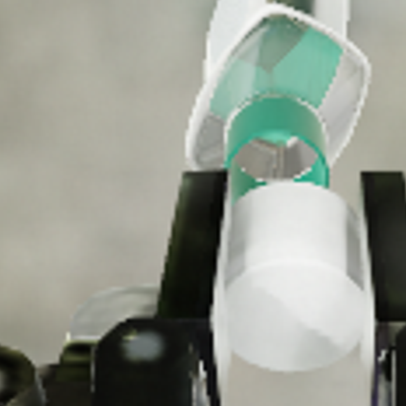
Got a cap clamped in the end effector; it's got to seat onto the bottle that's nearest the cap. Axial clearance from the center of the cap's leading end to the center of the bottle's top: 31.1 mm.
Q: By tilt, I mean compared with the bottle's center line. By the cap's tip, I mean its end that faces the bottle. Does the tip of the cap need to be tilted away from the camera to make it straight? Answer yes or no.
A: yes
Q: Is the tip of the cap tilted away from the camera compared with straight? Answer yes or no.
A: no
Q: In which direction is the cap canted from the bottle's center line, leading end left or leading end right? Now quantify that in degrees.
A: 0°
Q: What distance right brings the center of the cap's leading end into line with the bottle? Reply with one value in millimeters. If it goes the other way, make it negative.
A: -2
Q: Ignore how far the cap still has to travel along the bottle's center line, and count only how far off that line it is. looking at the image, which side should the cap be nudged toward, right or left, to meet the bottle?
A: left
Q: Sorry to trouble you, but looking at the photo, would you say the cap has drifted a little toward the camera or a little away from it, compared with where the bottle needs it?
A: toward
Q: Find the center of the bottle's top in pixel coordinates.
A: (276, 178)
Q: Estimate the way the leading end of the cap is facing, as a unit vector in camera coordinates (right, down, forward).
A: [-0.10, -0.60, 0.79]
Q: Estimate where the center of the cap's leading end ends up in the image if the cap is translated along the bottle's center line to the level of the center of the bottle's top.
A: (287, 155)
